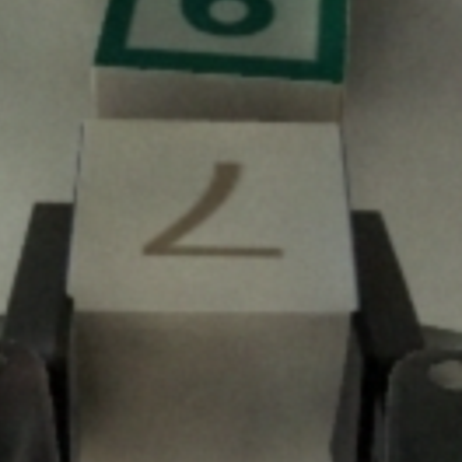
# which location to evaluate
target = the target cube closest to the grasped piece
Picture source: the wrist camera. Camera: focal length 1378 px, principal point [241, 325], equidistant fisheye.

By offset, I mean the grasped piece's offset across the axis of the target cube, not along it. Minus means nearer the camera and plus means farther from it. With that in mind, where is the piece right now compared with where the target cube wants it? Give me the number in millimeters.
+2.4 mm
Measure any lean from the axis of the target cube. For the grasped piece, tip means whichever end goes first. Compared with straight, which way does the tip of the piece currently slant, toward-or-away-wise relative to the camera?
Away from the camera
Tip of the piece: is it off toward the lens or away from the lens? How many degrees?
Away from the lens, 2°
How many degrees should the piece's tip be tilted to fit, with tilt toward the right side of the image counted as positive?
5°
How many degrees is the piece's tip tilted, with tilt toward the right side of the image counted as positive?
-5°
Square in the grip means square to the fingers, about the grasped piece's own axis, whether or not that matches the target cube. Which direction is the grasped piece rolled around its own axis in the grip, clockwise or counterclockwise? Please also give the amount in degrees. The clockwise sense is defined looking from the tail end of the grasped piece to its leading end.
Counterclockwise, 1°
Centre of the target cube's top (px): [215, 167]
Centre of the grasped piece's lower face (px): [209, 213]
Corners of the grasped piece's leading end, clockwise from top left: [81, 116], [343, 121], [322, 298], [91, 295]
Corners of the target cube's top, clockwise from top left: [88, 64], [347, 82], [328, 260], [99, 242]
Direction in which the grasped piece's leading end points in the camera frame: [-0.02, -0.74, 0.67]
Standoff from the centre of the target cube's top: 0.57 cm
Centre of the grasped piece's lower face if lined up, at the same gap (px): [211, 199]
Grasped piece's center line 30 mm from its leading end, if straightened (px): [184, 408]
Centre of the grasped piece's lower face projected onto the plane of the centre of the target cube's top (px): [213, 181]
